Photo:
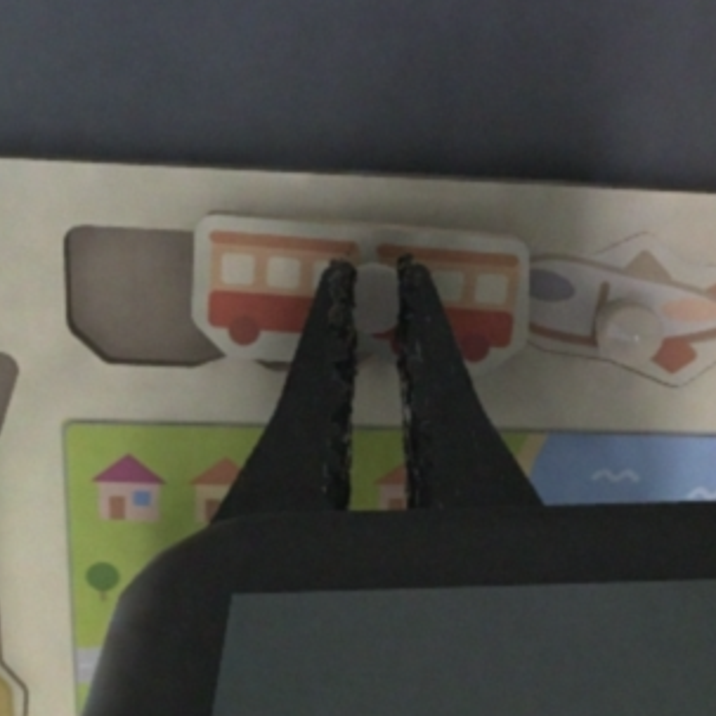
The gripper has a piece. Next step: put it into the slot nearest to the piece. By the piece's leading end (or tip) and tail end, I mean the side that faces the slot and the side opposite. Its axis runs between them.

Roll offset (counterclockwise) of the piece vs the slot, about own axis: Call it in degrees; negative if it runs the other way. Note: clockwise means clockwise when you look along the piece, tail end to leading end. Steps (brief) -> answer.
Across its leading end, its midline runs from (196, 278) to (527, 304)
Matched to the slot, that would run from (196, 283) to (527, 300)
So it's rolled about 1° clockwise
=> -1
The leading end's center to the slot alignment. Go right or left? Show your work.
Leading end at (364, 291), slot at (233, 302)
Gap along the axis ≈ 1.8 mm
Pushed straight in, it lands at (364, 288)
Its miss has a component of 125.5 px right
Scale that way ≈ 5.28 px/mm
Offset = 125.5 / 5.28 = 23.8 mm
=> left
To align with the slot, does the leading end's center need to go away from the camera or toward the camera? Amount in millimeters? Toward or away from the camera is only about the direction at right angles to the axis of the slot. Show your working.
Leading end at (364, 291), slot at (233, 302)
Gap along the axis ≈ 1.8 mm
Pushed straight in, it lands at (364, 288)
Its miss has a component of 37.7 px toward the camera
Scale that way ≈ 4.98 px/mm
Offset = 37.7 / 4.98 = 7.6 mm
=> away, 7.6 mm
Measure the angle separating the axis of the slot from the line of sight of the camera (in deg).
21 deg
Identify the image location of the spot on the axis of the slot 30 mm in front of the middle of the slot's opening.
(204, 370)
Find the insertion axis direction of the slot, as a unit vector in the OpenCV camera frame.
[-0.05, -0.24, 0.97]
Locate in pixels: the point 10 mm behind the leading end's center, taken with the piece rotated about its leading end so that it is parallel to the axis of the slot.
(365, 310)
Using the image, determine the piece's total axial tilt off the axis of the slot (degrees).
1 deg
